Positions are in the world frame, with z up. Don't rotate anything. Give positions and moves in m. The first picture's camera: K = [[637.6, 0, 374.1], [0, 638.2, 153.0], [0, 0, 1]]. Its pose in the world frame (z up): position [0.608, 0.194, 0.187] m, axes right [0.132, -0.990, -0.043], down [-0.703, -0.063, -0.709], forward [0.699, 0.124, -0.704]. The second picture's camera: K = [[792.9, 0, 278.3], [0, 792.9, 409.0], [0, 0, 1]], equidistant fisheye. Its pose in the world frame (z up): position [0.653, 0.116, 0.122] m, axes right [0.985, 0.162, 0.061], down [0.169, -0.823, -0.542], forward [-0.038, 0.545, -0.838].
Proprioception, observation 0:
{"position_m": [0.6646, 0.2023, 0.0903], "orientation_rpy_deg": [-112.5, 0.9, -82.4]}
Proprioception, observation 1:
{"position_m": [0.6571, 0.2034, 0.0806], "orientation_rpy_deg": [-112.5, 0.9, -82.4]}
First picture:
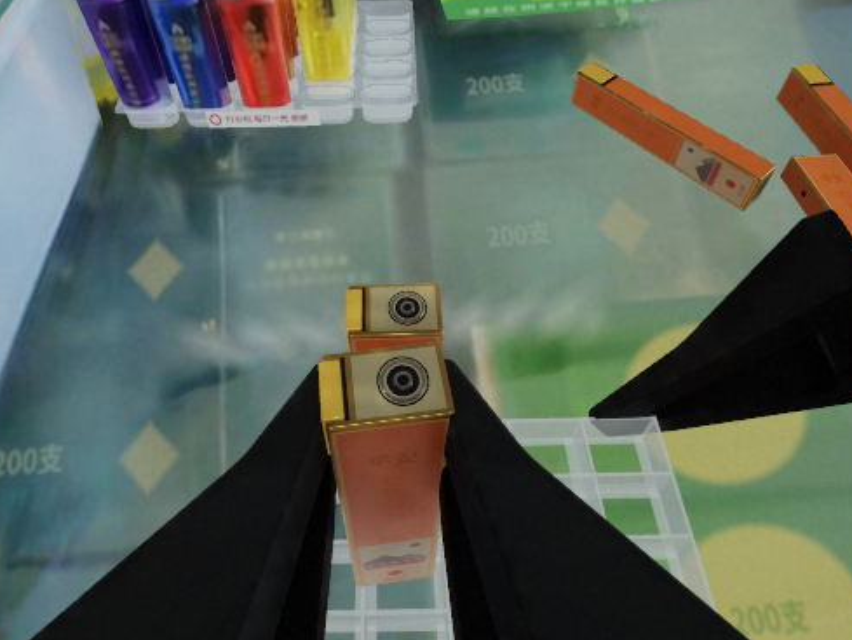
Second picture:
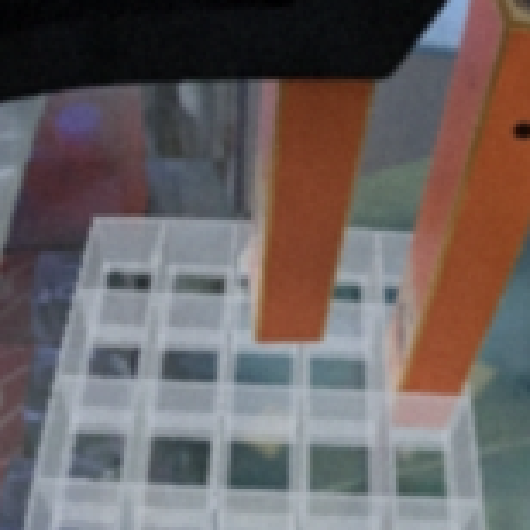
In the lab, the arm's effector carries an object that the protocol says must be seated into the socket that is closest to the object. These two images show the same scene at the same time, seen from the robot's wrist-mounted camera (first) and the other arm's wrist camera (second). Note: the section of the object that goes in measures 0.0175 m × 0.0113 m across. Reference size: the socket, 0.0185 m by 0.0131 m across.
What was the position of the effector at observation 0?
[0.6646, 0.2023, 0.0903]
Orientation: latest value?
[-112.5, 0.9, -82.4]
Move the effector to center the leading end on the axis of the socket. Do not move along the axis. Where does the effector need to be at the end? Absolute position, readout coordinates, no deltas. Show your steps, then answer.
Now at [0.6571, 0.2034, 0.0806]
Move by [-0.0023, -0.0030, 0.0000]
x: 0.6571 - 0.0023 = 0.6548
y: 0.2034 - 0.0030 = 0.2004
z: 0.0806 + 0.0000 = 0.0806
Answer: [0.6548, 0.2004, 0.0806]
